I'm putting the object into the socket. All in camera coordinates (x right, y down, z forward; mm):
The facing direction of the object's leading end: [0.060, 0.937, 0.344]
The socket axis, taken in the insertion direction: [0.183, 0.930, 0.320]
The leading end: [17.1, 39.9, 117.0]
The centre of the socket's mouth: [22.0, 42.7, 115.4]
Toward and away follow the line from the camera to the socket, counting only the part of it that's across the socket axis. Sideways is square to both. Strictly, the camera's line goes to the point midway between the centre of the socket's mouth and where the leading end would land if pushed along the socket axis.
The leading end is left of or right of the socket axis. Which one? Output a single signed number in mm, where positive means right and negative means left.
-4.5

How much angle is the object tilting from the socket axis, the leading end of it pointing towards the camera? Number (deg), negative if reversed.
-1

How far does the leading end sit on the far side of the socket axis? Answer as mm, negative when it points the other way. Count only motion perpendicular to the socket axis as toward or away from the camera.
2.1

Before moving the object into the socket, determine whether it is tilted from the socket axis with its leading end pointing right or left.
Left
